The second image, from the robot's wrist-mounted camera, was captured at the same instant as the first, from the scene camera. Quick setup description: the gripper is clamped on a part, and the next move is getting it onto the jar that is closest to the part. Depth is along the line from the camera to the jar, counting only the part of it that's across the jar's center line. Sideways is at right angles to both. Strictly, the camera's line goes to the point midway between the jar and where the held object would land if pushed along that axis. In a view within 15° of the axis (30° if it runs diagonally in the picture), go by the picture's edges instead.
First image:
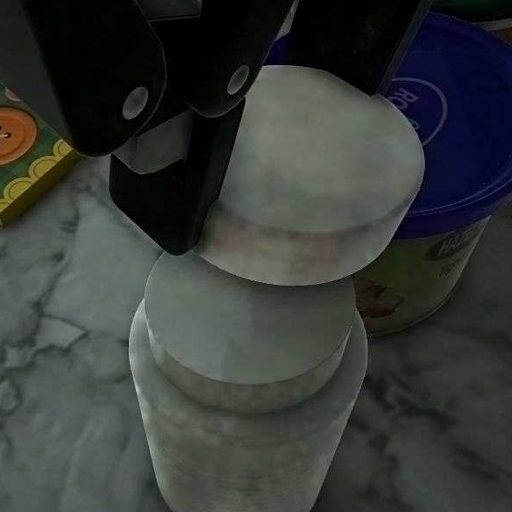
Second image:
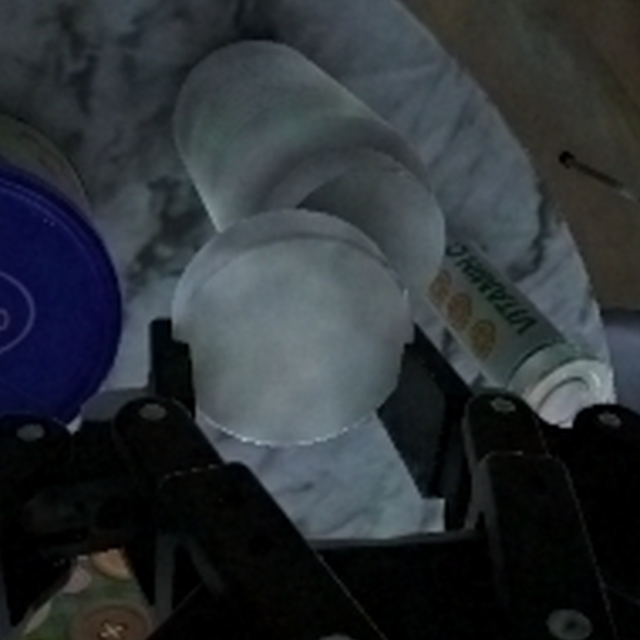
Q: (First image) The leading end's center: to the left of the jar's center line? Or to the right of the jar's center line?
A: Right

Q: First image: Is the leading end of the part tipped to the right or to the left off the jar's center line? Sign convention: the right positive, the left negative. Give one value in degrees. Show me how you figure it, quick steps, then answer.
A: Leading end at (277, 194)
10 mm back along its center line: (289, 156)
If it were straight, that would be at (281, 157)
The difference has a component of 8.8 px to the right
At about 5.5 px/mm, that's 8.8 / 5.5 = 1.6 mm
Its tail end leans asin(1.6 / 10) = 9° that way, so its leading end points to the left
Final answer: -9

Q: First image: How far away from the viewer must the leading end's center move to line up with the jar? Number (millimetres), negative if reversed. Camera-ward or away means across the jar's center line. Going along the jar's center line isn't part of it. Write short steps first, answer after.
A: The first image: leading end at (277, 194), jar at (246, 294)
The second image: leading end at (286, 316), jar at (361, 256)
Let g be the gap along the axis, d the offset away from the first image's camera, and s the offset to the right in the first image
s ≈ 4.3 mm
In the first image it looks 20.6 mm out along the axis: 0.58 g + 0.82 d - 0.02 s = 20.6
In the second image it looks -19.8 mm across the axis (right is positive): -1.0 d + 0.05 s = -19.8
Solving: g = 7.4 mm, d = 20.0 mm
Final answer: -20.0

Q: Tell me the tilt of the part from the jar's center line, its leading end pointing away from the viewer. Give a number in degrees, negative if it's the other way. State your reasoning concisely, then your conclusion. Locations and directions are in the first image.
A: Leading end at (277, 194)
10 mm back along its center line: (289, 156)
If it were straight, that would be at (281, 157)
The difference has a component of 1.5 px away from the viewer
At about 3.73 px/mm, that's 1.5 / 3.73 = 0.4 mm
Its tail end leans asin(0.4 / 10) = 2° that way, so its leading end points toward the viewer
Final answer: -2

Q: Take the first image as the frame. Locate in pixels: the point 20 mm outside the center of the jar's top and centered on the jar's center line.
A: (250, 228)

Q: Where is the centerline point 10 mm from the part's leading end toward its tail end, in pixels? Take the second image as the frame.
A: (294, 339)

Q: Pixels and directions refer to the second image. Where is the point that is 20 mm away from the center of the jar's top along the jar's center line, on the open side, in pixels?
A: (398, 304)

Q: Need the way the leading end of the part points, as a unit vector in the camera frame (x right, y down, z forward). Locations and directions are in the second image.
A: [-0.03, -0.43, 0.90]

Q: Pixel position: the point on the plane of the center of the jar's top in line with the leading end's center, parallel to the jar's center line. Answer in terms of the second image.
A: (276, 297)

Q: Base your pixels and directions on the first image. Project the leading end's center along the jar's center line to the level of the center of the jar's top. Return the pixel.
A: (274, 219)

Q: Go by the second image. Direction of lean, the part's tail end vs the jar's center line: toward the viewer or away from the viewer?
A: Toward

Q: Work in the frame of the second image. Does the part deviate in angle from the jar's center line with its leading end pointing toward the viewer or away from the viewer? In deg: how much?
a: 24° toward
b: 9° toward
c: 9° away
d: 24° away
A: c

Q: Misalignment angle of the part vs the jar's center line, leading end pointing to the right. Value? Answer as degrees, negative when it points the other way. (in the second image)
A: 3

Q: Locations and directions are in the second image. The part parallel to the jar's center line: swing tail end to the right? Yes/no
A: Yes
